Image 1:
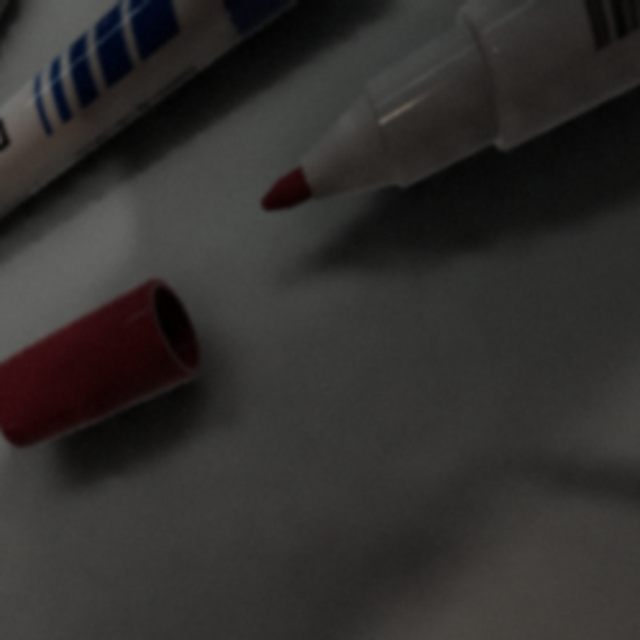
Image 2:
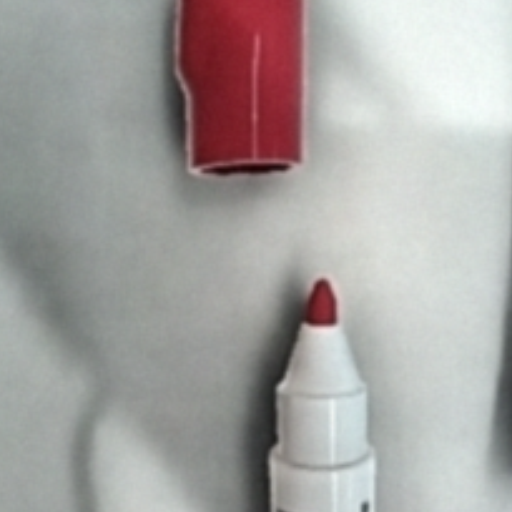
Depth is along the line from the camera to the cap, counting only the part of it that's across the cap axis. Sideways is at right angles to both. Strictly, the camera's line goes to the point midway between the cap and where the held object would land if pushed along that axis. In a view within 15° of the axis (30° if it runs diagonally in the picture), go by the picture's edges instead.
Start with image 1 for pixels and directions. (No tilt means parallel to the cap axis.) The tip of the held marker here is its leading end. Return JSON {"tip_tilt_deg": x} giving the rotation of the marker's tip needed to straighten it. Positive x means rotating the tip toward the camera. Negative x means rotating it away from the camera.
{"tip_tilt_deg": 2.6}

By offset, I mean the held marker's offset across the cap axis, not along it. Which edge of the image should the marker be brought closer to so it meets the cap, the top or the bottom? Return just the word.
bottom

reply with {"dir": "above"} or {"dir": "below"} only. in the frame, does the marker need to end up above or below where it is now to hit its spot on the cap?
{"dir": "below"}

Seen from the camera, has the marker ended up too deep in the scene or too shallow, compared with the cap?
Too deep
